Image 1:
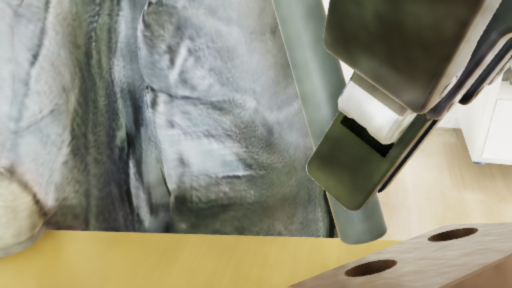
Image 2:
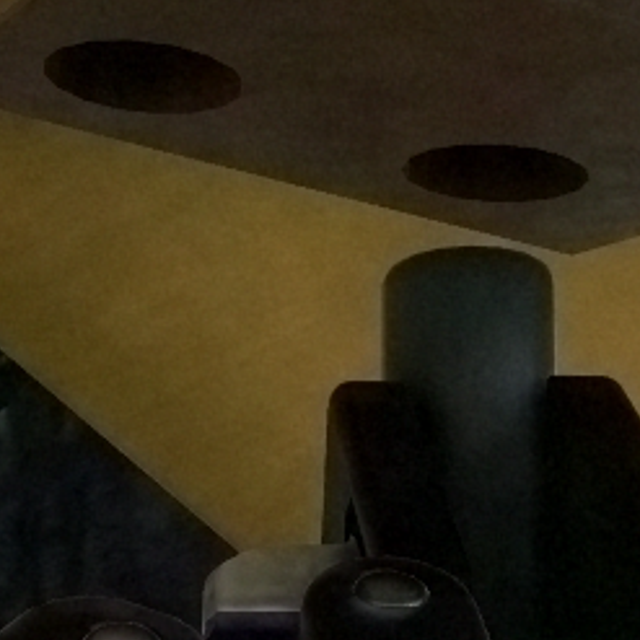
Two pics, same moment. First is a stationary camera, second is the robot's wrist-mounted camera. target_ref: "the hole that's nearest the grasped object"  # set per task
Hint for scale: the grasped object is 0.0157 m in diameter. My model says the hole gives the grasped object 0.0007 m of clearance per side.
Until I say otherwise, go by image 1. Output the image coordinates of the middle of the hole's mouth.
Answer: (370, 267)
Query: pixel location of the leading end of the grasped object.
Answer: (364, 238)
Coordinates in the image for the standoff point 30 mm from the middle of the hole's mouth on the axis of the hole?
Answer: (343, 178)
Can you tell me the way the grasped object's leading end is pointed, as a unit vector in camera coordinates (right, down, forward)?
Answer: [0.27, 0.96, -0.02]
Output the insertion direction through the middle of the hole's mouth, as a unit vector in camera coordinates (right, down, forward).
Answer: [0.27, 0.96, -0.11]
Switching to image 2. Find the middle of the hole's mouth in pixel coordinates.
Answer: (494, 174)
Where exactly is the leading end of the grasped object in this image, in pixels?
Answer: (467, 267)
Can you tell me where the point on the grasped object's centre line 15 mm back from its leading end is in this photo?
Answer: (469, 423)
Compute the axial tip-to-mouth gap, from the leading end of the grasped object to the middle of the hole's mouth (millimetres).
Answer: 9 mm
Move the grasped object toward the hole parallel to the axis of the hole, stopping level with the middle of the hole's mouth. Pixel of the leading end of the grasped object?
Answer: (474, 172)
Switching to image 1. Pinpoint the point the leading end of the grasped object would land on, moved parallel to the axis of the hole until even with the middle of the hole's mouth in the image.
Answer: (373, 266)
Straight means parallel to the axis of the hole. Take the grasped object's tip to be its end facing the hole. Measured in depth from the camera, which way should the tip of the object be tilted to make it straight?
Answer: Toward the camera
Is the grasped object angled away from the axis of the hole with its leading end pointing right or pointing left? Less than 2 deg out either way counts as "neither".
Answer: neither
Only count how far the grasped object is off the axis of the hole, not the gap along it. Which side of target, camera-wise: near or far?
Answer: Far.
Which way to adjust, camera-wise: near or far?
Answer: Near.
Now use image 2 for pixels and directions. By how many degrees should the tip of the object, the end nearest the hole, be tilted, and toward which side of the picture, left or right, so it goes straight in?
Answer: 5° to the right
